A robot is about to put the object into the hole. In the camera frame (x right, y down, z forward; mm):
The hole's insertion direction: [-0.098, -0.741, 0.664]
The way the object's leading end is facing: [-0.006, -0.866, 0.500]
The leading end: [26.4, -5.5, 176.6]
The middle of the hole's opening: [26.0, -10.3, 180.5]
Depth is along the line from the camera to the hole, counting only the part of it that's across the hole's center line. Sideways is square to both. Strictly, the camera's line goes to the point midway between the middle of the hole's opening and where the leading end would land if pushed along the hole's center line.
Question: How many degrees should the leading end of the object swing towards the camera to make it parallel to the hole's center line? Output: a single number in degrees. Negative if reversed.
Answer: -10.0
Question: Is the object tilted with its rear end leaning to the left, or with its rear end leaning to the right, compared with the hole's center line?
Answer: left
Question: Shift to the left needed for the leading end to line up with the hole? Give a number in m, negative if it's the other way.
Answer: -0.0003
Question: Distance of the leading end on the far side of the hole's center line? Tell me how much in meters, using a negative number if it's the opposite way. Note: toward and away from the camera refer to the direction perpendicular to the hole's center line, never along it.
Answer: 0.0002
